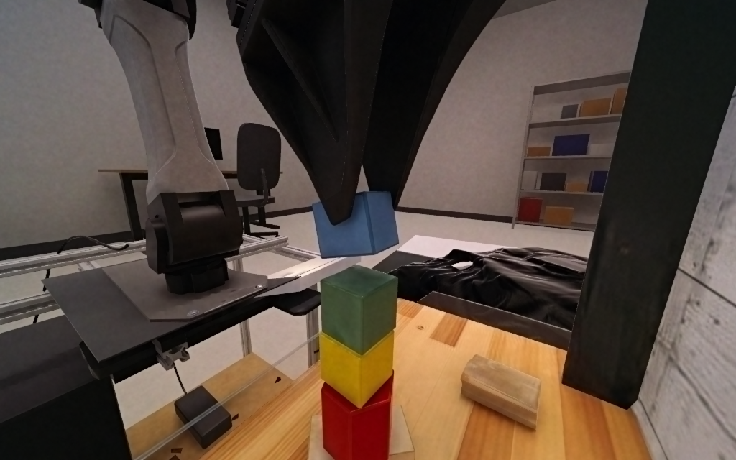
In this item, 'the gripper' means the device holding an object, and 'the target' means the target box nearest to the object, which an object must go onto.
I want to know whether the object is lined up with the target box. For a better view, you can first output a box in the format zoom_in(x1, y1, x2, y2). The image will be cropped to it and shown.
zoom_in(270, 170, 430, 330)
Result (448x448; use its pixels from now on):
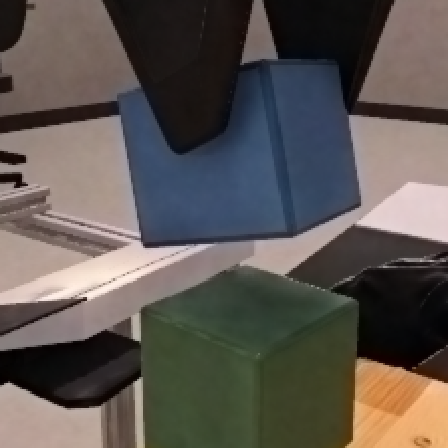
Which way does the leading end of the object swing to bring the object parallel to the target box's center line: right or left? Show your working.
Leading end at (256, 227)
20 mm back along its center line: (238, 117)
If it were straight, that would be at (257, 117)
The difference has a component of 19.2 px left
At about 5.7 px/mm, that's 19.2 / 5.7 = 3.4 mm
Its top leans asin(3.4 / 20) = 10° that way, so its leading end points right
=> left
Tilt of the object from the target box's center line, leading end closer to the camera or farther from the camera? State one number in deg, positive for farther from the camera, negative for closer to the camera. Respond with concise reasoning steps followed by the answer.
If it were straight, the object would be seen about 72° from end-on
It's seen about 82° from end-on
Its top leans 82 - 72 = 10° farther from the camera, so its leading end points closer to the camera
=> -10
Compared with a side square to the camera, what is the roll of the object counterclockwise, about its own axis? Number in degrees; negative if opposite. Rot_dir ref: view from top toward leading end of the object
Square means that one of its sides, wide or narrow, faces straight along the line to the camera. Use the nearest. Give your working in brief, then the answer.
Across its leading end, its midline runs from (188, 233) to (333, 221)
Square to the camera, that would run from (172, 241) to (340, 213)
So it's rolled about 32° clockwise
=> -32
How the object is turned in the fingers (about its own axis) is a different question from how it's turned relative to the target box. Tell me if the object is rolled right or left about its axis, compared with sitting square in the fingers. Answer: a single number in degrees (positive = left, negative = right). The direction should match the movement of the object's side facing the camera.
-16
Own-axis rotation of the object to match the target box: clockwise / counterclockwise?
clockwise
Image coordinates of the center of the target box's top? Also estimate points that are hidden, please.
(252, 302)
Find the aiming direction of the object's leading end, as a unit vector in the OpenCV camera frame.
[0.16, 0.99, 0.05]
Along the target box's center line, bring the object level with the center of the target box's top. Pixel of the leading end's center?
(256, 298)
